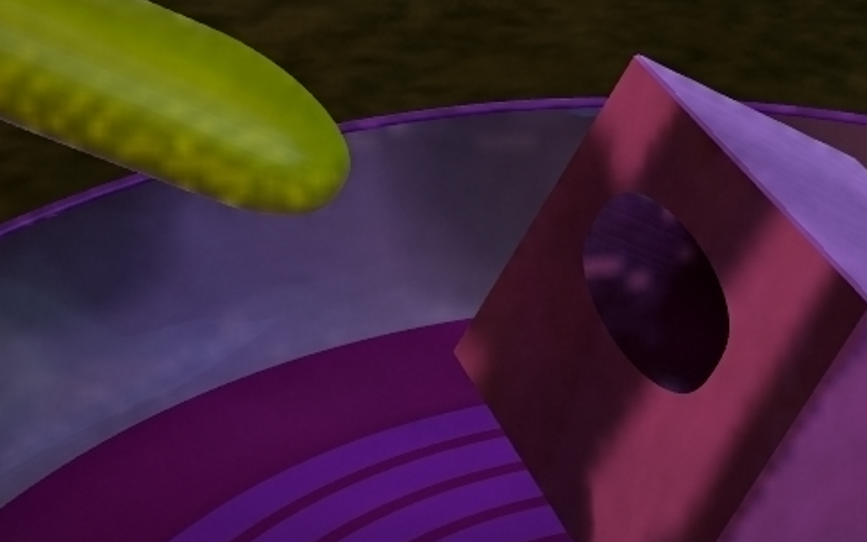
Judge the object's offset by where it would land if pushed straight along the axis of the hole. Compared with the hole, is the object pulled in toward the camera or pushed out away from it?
Pushed out
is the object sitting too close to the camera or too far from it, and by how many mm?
too far from the camera, 7.4 mm
